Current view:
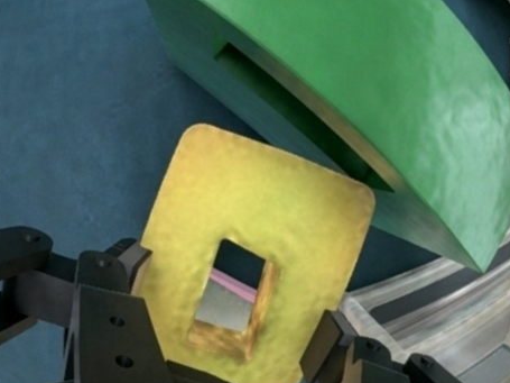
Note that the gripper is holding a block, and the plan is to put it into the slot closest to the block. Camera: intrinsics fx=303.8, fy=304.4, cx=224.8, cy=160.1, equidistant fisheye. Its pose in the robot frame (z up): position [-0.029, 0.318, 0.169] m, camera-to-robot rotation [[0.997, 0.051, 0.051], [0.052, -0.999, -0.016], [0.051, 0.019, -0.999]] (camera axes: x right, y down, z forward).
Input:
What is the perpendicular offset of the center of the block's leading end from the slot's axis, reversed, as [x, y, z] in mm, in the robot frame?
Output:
[-4.0, 2.9, 14.5]

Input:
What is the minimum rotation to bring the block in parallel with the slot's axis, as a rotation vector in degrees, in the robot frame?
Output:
[4, -3, -20]

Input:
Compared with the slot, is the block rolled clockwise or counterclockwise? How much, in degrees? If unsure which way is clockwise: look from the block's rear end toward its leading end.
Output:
5° counterclockwise

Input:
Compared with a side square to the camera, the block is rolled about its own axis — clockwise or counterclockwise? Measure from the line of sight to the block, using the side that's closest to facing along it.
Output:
Clockwise

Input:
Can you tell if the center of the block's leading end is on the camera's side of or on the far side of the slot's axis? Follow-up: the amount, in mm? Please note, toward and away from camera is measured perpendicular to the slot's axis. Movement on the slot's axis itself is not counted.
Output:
15.1 mm to the far side

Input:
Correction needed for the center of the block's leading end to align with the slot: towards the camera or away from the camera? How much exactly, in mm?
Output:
15.1 mm towards

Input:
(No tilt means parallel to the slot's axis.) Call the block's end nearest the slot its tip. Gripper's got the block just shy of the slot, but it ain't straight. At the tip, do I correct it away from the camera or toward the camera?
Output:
Toward

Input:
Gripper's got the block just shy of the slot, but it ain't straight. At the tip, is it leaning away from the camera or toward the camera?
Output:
Away

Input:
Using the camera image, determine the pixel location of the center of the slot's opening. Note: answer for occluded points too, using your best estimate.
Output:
(301, 119)

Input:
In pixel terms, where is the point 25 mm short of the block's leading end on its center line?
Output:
(258, 222)

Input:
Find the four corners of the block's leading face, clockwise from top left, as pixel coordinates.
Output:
(197, 119), (371, 182), (343, 184), (202, 133)

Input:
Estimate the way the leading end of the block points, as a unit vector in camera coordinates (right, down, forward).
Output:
[0.33, -0.94, 0.09]

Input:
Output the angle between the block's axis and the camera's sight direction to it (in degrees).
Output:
80

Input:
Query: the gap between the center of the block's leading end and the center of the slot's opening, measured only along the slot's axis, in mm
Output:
10.8

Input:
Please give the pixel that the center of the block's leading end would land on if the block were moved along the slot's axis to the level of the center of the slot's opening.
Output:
(299, 132)
